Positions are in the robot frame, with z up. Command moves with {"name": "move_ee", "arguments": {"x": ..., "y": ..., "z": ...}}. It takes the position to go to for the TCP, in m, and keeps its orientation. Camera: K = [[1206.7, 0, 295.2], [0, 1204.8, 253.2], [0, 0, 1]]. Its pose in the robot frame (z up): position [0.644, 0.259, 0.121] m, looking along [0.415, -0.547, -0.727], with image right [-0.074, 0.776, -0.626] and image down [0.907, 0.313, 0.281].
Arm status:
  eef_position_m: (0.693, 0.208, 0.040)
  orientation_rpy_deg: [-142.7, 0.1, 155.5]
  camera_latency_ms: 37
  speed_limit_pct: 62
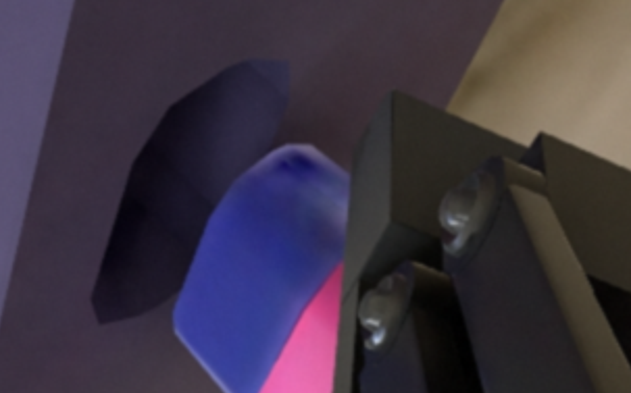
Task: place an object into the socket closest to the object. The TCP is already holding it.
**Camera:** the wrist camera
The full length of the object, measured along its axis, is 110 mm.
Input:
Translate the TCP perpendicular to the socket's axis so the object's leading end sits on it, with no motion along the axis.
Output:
{"name": "move_ee", "arguments": {"x": 0.689, "y": 0.210, "z": 0.046}}
